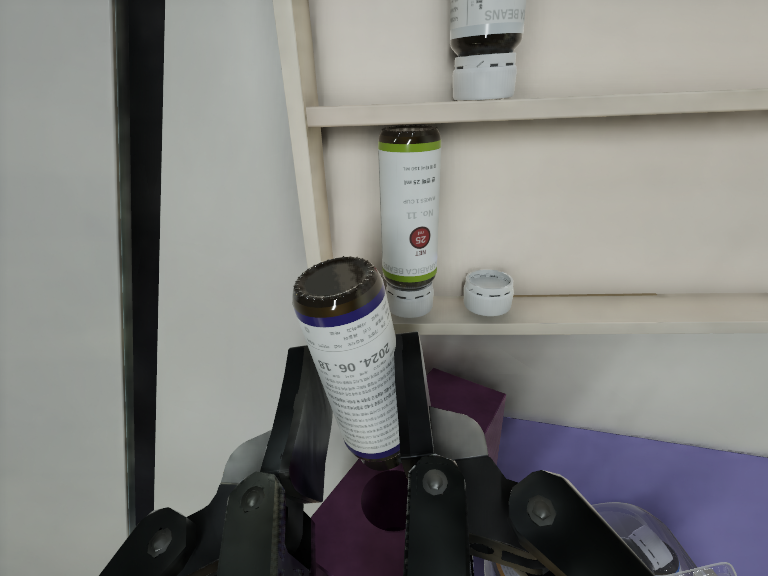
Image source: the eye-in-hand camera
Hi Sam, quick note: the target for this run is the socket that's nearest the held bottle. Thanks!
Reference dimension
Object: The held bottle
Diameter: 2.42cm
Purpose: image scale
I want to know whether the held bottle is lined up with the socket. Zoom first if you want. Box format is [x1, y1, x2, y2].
[190, 136, 630, 576]
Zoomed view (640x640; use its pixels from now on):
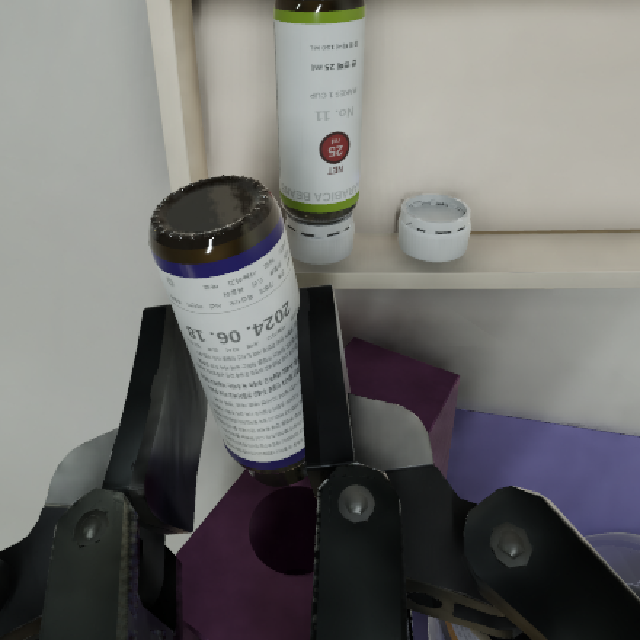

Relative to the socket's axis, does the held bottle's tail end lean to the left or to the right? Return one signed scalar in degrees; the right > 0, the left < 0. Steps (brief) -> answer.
Leading end at (282, 451)
50 mm back along its center line: (234, 291)
If it were straight, that would be at (272, 275)
The difference has a component of 37.8 px to the left
At about 5.12 px/mm, that's 37.8 / 5.12 = 7.4 mm
Its tail end leans asin(7.4 / 50) = 9° that way, so its leading end points to the right
Final answer: -9

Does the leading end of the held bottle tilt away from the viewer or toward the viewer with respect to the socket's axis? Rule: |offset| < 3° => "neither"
away

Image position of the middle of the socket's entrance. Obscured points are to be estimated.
(295, 527)

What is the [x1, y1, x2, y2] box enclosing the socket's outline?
[248, 486, 343, 575]

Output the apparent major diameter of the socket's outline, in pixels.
94 px

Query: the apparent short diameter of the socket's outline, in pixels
88 px

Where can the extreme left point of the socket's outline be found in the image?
(248, 530)

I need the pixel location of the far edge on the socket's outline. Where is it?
(293, 486)

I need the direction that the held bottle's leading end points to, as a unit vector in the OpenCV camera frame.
[0.19, 0.83, 0.53]

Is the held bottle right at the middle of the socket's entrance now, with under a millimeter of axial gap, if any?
no

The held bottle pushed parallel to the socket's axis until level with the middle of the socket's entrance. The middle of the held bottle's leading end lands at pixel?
(287, 531)
